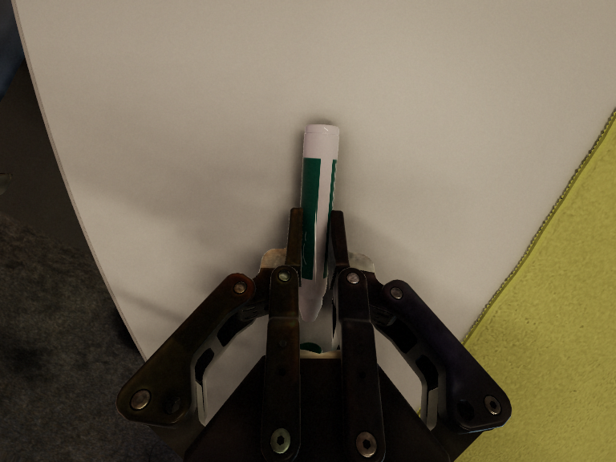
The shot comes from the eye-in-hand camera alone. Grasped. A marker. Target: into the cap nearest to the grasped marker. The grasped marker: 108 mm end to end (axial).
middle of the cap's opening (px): [308, 350]
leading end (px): [308, 318]
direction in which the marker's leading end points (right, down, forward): [-0.06, 0.97, 0.24]
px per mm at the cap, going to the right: 1.7
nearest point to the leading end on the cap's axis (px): [308, 319]
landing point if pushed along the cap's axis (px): [308, 348]

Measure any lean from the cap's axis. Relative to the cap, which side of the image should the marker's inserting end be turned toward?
Right

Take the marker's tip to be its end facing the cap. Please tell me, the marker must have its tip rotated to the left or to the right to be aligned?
To the right.

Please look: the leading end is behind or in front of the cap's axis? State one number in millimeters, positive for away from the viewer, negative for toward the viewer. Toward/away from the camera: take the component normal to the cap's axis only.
1.6
